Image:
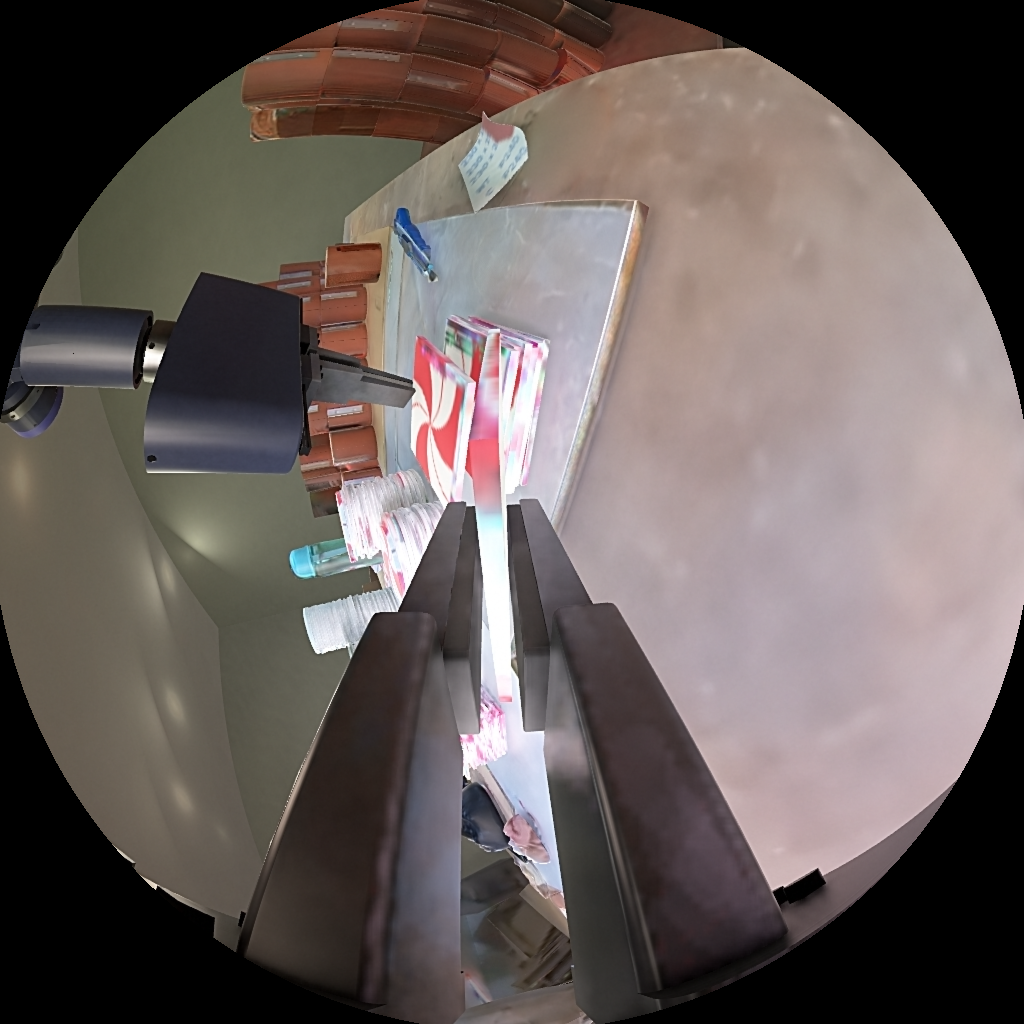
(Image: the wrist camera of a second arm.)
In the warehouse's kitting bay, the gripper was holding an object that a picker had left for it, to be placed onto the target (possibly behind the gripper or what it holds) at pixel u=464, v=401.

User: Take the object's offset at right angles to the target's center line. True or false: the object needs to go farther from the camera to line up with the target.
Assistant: False
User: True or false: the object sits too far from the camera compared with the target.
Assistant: True
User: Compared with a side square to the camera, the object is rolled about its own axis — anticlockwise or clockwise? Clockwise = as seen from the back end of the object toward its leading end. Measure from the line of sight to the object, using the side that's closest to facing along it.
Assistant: clockwise
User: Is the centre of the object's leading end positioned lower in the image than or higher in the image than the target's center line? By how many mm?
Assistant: lower, 13.1 mm
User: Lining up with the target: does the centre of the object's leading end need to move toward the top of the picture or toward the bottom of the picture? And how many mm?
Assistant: up, 13.1 mm
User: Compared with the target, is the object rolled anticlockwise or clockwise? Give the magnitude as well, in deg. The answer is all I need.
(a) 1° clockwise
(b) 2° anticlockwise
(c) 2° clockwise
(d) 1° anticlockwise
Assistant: c
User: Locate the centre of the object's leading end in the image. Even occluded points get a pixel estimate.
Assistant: (437, 422)
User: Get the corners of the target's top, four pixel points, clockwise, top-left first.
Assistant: (446, 317), (512, 350), (488, 500), (436, 433)
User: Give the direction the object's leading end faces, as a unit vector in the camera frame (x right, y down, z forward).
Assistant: [0.86, -0.20, 0.47]
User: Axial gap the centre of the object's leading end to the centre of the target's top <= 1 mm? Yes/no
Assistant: no
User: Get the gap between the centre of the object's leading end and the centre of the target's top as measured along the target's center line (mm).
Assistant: 18.4 mm
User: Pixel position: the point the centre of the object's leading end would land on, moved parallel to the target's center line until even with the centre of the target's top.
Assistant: (462, 419)
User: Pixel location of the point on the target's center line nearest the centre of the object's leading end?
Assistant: (439, 403)
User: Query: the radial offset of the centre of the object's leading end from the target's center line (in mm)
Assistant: 15.3 mm
